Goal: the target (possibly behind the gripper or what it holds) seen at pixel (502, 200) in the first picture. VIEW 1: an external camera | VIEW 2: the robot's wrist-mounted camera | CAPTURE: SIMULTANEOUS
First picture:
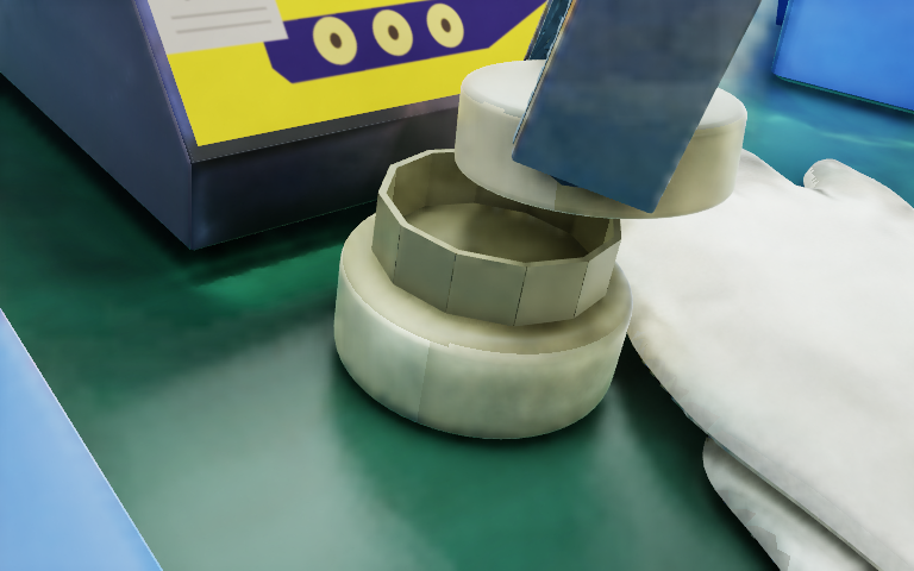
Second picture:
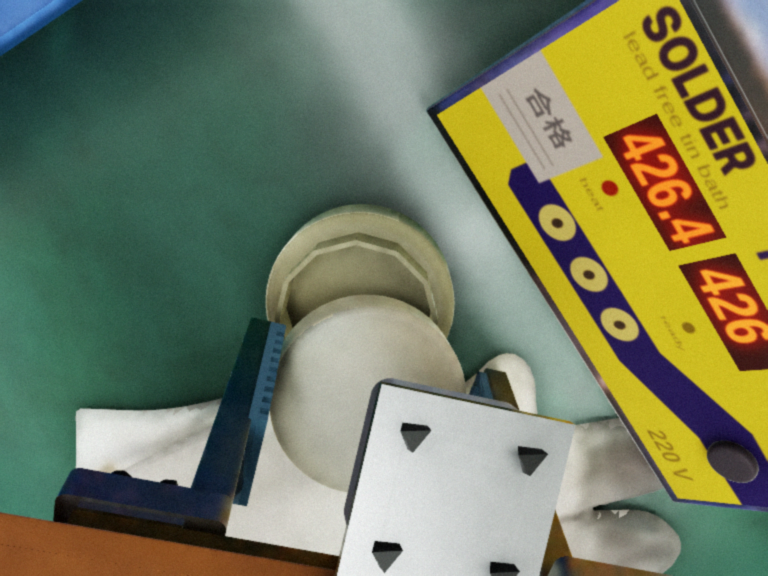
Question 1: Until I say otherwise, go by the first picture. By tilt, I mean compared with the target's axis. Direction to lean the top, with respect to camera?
Toward the camera.
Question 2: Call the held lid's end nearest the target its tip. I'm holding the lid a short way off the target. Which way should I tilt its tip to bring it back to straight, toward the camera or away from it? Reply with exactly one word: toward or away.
away
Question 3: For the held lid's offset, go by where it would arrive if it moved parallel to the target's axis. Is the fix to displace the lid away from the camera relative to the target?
No
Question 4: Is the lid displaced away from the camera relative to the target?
Yes
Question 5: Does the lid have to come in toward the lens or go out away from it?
in
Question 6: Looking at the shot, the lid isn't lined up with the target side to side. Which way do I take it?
Left
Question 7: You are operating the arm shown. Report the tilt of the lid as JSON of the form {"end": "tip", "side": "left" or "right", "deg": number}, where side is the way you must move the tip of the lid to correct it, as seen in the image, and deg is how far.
{"end": "tip", "side": "left", "deg": 5.7}
